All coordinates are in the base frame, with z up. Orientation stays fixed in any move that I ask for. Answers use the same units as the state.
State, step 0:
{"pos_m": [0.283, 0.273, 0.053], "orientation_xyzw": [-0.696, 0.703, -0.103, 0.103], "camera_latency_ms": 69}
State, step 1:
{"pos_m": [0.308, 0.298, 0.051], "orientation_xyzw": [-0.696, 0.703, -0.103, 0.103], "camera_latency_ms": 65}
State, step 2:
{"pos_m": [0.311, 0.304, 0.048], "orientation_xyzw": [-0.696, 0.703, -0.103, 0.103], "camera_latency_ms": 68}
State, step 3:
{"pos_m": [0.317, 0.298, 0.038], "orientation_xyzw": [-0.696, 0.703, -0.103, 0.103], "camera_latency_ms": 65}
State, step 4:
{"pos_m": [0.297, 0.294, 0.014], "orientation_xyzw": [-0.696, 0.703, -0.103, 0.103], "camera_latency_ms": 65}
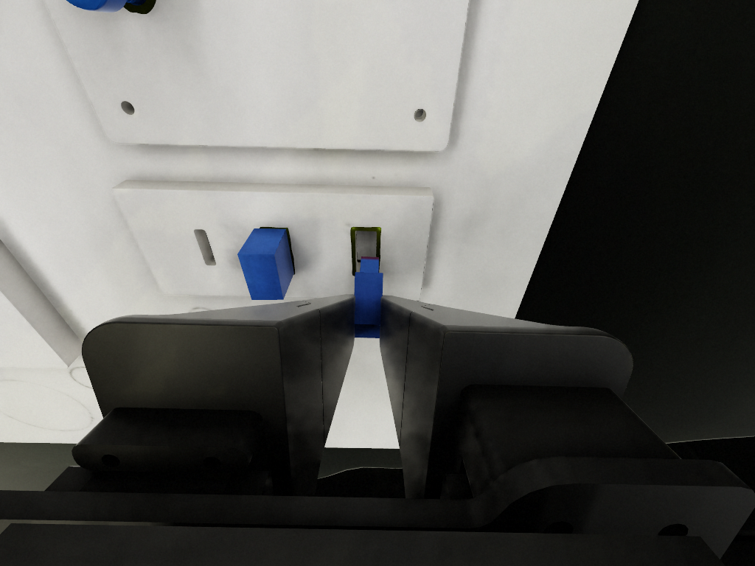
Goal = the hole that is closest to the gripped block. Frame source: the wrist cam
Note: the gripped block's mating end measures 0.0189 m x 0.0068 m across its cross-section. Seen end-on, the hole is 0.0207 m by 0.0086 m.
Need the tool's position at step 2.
[0.311, 0.304, 0.048]
